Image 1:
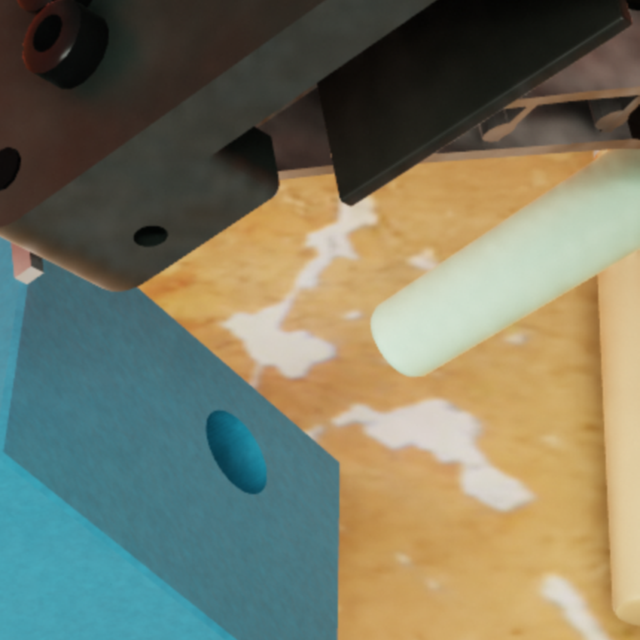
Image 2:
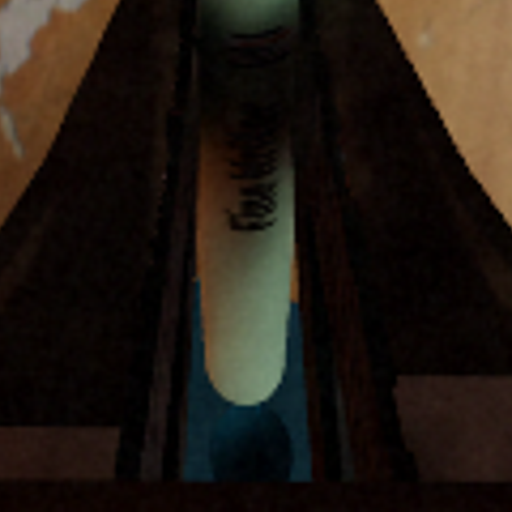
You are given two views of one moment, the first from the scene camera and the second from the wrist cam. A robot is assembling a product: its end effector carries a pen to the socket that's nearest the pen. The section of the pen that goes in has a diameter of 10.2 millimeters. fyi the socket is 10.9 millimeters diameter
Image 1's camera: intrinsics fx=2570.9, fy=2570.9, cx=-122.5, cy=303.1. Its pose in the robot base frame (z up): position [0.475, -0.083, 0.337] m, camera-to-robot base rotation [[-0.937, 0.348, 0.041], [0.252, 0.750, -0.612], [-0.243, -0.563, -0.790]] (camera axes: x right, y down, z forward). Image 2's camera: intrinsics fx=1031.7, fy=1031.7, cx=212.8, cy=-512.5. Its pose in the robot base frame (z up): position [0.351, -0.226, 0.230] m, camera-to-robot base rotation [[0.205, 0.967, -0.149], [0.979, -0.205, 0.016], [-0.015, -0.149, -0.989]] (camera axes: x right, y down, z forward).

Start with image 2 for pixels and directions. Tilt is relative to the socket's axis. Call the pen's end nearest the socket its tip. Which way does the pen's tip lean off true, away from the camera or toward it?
Away
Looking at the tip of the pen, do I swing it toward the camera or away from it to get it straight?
Toward
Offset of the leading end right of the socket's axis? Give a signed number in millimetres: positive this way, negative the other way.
-0.8
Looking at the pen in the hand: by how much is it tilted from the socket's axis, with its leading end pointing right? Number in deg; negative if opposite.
0
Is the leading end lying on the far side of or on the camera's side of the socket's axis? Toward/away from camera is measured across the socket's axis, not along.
camera's side
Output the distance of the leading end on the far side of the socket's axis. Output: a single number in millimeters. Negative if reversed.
-2.0
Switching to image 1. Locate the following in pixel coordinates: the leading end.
[394, 344]
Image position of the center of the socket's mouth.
[236, 451]
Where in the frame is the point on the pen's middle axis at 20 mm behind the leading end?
[535, 255]
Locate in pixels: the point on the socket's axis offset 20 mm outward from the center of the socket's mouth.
[372, 376]
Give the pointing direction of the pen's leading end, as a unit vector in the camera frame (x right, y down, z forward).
[-0.64, 0.49, 0.60]
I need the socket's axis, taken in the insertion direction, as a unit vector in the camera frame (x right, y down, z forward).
[-0.69, 0.46, 0.56]
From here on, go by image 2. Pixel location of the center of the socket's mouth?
[251, 452]
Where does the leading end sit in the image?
[244, 360]
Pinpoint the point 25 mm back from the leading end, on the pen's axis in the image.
[245, 246]
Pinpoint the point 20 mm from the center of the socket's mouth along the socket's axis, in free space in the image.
[251, 365]
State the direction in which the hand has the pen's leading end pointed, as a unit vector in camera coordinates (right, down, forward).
[0.01, 0.89, 0.46]
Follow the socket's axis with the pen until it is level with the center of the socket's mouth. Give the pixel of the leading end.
[244, 471]
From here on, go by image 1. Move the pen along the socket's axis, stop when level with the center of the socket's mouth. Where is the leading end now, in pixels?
[225, 440]
